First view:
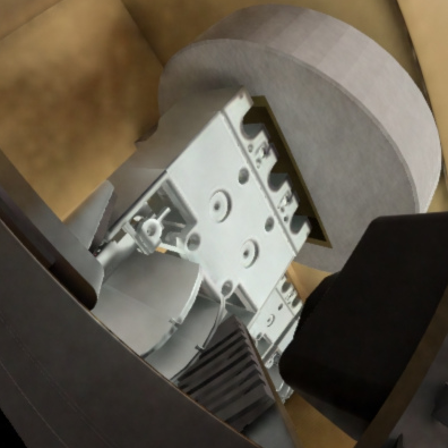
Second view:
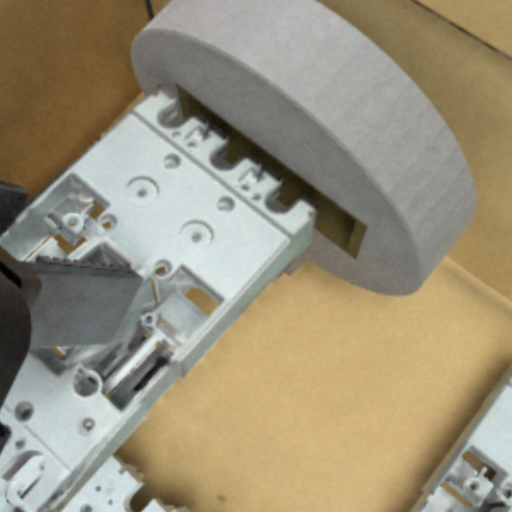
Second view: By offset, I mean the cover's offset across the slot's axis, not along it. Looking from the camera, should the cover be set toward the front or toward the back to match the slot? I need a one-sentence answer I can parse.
It should be set toward the front.
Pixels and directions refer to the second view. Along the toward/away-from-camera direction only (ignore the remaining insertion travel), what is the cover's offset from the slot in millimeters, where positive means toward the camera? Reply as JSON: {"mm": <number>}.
{"mm": -5}
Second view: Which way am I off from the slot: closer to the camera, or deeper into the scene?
Deeper into the scene.
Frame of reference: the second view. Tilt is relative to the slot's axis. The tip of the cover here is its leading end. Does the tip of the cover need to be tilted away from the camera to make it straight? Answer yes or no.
no
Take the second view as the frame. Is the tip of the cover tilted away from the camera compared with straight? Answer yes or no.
yes
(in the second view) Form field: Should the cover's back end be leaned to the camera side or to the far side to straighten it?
The back end should be leaned 6° to the far side.
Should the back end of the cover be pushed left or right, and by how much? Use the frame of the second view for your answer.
Right, 2°
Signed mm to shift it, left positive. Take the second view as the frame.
-11 mm
